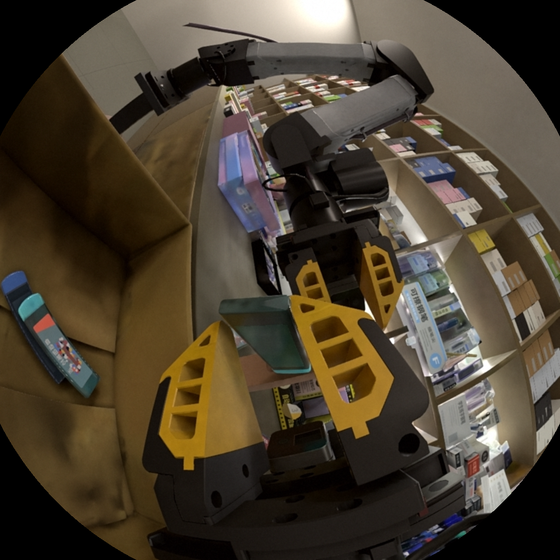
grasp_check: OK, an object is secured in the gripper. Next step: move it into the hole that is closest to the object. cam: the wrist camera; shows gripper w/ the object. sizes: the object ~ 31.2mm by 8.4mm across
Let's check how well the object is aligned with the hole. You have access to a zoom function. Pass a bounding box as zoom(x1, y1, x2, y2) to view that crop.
zoom(200, 280, 370, 450)
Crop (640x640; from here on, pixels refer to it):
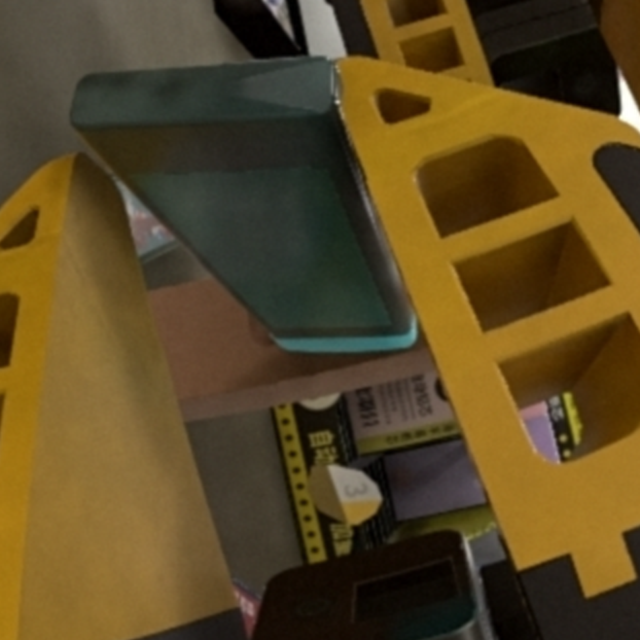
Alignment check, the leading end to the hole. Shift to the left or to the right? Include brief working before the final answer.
Leading end at (350, 335), hole at (315, 311)
Gap along the axis ≈ 9.0 mm
Pushed straight in, it lands at (359, 341)
Its miss has a component of 43.5 px to the right
Scale that way ≈ 4.01 px/mm
Offset = 43.5 / 4.01 = 10.8 mm
Answer: Left
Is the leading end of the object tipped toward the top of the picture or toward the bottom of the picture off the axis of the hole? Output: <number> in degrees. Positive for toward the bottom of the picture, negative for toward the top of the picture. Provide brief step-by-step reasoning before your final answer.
Leading end at (350, 335)
50 mm back along its center line: (308, 271)
If it were straight, that would be at (281, 290)
The difference has a component of 17.2 px toward the top of the picture
At about 5.49 px/mm, that's 17.2 / 5.49 = 3.1 mm
Its tail end leans asin(3.1 / 50) = 4° that way, so its leading end points toward the bottom of the picture
Answer: 4
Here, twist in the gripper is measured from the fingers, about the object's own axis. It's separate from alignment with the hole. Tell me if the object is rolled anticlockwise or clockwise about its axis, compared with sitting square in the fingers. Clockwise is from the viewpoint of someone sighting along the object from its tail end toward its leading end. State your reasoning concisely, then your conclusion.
Across its leading end, its midline runs from (306, 336) to (394, 334)
Square in the fingers, that would run from (307, 347) to (392, 322)
So it's rolled about 16° clockwise
Answer: Clockwise
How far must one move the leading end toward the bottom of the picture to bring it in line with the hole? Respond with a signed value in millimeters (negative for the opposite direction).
-8.3
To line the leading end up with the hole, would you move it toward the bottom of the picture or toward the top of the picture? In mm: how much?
8.3 mm up
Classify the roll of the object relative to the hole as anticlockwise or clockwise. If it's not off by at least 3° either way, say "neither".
Clockwise
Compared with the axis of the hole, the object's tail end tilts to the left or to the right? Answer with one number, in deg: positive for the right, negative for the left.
6
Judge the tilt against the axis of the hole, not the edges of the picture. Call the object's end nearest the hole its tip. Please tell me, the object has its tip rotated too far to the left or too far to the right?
Too far to the left.
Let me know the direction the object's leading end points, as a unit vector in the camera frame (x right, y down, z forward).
[0.20, 0.59, 0.78]
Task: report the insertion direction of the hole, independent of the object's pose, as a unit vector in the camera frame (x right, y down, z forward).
[0.29, 0.52, 0.80]
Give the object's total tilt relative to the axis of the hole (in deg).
7
